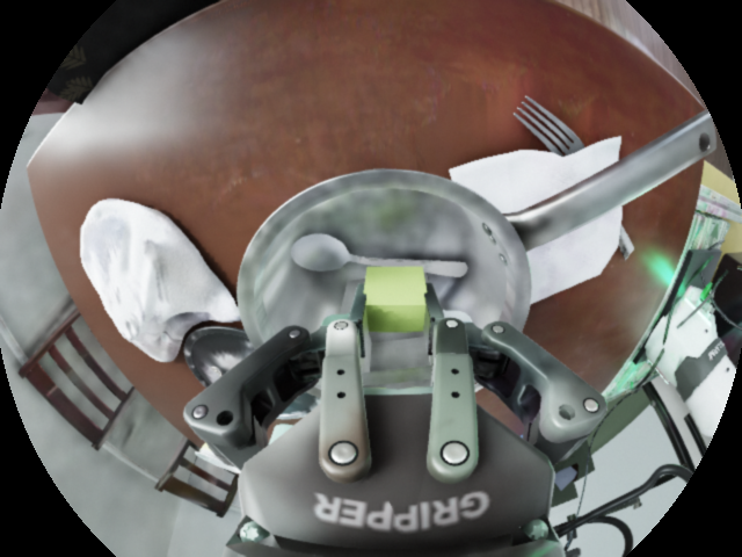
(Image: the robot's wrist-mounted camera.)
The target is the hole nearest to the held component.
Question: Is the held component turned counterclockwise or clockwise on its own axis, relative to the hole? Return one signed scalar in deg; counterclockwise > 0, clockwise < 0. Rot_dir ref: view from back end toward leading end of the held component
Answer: -1
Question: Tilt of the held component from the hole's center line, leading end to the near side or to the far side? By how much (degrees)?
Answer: far side, 6°
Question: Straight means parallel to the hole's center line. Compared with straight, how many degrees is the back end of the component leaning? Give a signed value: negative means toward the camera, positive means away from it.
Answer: -6°
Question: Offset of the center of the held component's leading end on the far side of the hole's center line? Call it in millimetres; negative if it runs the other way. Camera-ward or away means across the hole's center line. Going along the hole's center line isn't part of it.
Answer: 18.2
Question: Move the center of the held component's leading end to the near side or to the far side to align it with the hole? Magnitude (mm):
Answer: near side, 18.2 mm
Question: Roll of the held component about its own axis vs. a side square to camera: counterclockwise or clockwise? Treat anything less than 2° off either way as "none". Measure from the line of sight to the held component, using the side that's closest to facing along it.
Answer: none
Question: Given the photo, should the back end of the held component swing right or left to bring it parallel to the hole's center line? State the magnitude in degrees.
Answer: left, 8°
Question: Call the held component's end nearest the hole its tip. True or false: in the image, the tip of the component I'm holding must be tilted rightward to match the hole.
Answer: True
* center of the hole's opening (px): [395, 344]
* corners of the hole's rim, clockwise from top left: [366, 326], [424, 319], [431, 365], [362, 372]
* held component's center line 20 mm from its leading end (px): [395, 289]
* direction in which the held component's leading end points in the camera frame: [0.05, 0.80, 0.60]
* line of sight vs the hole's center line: 44°
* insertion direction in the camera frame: [0.20, 0.83, 0.51]
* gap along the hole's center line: 4.6 mm
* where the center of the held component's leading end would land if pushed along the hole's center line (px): [396, 321]
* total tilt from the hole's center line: 10°
